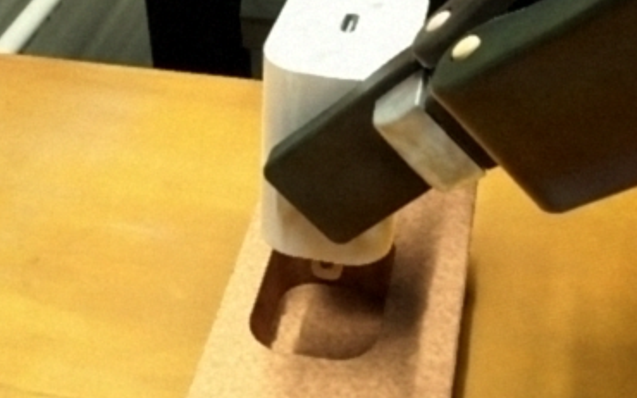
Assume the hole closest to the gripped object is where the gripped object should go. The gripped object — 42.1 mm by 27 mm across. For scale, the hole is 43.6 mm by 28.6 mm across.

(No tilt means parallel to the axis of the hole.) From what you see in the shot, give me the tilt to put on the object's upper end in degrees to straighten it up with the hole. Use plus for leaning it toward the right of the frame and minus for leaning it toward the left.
-3°
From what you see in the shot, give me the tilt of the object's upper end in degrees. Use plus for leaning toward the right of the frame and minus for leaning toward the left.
3°
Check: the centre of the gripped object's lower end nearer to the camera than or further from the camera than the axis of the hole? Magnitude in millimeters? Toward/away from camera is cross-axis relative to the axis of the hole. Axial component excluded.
Nearer, 0.1 mm
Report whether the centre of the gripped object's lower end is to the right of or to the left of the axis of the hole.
Right
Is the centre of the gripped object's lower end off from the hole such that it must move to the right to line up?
No
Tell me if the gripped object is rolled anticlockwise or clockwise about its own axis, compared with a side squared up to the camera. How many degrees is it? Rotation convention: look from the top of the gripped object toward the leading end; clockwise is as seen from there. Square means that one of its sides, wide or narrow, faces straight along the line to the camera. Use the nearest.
Clockwise, 8°
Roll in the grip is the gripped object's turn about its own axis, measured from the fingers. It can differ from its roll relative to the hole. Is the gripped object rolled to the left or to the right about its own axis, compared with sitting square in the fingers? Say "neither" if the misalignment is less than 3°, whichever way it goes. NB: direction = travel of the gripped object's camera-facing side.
neither
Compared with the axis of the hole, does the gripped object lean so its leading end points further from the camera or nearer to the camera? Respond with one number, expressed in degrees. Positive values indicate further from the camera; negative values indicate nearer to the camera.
-5
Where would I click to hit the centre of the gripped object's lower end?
(331, 259)
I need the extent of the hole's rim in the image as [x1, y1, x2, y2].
[249, 218, 395, 360]
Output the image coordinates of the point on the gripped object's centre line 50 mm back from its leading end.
(347, 58)
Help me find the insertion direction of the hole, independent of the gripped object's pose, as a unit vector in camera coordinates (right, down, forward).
[0.05, 0.76, 0.64]
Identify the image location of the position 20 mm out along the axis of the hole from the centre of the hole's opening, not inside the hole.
(324, 217)
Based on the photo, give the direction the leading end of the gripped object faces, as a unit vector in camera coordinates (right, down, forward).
[-0.01, 0.81, 0.58]
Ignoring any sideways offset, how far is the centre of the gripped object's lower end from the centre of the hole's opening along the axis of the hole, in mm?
7.9 mm
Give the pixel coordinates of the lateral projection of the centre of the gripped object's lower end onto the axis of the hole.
(324, 258)
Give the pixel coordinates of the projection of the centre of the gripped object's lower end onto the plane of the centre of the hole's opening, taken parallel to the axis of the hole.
(331, 284)
